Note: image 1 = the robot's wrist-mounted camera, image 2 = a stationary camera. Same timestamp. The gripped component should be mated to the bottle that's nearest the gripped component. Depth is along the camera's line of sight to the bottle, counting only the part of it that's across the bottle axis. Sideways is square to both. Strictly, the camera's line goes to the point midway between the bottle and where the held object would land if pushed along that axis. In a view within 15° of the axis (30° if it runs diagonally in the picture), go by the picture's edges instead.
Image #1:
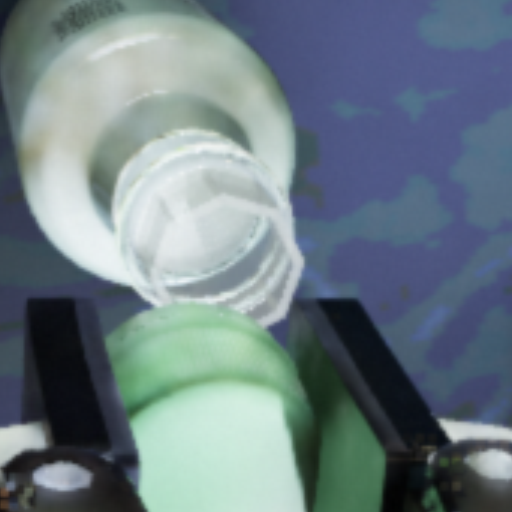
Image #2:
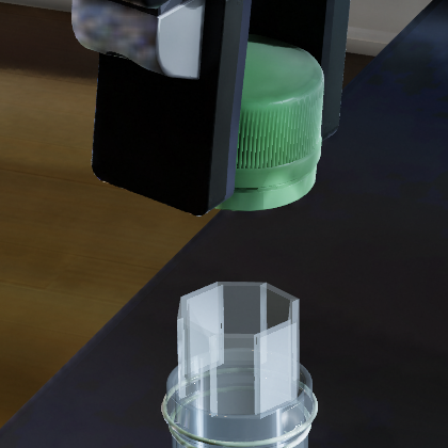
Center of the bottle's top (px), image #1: (227, 270)
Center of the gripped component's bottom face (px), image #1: (184, 401)
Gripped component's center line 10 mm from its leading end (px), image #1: (199, 443)
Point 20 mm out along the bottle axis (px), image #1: (256, 320)
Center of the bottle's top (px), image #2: (238, 309)
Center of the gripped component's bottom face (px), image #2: (234, 173)
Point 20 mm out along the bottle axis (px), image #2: (236, 198)
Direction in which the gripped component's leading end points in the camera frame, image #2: [-0.02, 0.86, 0.51]
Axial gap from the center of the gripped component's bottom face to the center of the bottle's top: 30.1 mm
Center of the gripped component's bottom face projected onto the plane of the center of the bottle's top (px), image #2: (237, 343)
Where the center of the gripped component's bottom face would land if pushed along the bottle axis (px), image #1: (150, 314)
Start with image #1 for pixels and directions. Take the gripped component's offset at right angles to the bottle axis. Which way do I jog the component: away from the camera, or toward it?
toward
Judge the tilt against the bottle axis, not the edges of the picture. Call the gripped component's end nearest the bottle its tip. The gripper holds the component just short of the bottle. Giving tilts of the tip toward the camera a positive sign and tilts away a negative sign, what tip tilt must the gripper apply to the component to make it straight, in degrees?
-4°
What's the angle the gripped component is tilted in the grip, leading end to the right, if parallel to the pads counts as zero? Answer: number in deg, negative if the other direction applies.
0
